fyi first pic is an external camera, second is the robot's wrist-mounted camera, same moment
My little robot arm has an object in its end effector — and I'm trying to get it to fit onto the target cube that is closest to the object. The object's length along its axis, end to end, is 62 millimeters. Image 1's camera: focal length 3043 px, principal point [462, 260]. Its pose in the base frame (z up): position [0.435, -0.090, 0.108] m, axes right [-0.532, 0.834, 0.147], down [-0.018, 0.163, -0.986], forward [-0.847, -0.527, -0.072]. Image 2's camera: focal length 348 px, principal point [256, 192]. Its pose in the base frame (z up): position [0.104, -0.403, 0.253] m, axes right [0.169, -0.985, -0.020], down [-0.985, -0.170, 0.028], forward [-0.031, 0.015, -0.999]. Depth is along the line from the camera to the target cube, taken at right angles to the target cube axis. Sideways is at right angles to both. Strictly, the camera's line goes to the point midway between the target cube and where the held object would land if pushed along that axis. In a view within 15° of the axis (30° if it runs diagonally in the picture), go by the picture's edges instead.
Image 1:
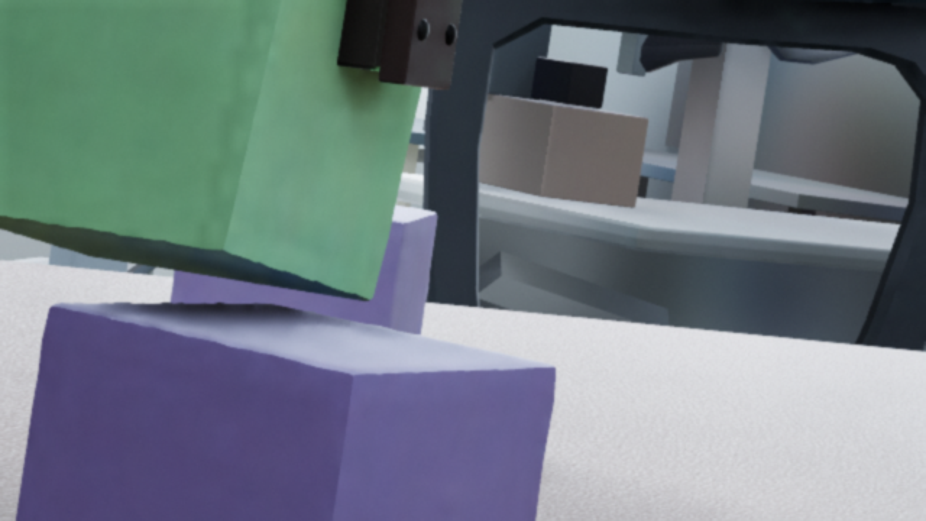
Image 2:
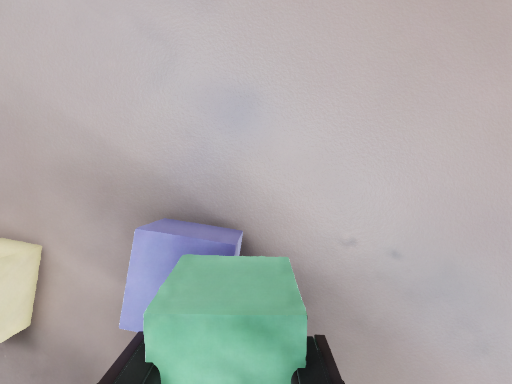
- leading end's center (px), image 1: [151, 256]
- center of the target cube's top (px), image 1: [307, 333]
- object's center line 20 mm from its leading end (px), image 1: [174, 138]
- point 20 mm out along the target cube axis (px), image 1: [325, 209]
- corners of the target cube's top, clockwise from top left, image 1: [43, 300], [268, 302], [561, 364], [353, 369]
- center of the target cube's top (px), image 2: [176, 287]
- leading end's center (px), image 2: [235, 305]
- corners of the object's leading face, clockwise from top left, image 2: [181, 253], [289, 255], [286, 354], [184, 353]
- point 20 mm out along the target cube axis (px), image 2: [167, 299]
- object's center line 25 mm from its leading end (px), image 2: [232, 331]
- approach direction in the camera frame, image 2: [0.02, -0.03, 1.00]
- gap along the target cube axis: 7 mm
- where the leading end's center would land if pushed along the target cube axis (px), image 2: [236, 301]
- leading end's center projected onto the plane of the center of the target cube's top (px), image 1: [145, 296]

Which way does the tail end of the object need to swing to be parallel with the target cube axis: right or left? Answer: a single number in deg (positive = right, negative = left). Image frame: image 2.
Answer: -5.0

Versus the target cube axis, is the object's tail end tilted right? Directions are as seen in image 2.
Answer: yes

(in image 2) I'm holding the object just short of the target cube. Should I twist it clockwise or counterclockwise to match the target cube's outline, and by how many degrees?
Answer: Clockwise, 9.0 degrees.

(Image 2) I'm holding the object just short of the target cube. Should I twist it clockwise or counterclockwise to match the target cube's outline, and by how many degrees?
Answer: Clockwise, 9.0 degrees.

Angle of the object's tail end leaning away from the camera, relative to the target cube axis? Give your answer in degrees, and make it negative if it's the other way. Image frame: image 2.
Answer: 7.4

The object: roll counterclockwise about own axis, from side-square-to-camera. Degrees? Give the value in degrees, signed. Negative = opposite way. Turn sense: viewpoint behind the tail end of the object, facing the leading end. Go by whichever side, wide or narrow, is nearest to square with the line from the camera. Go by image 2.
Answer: 6.0
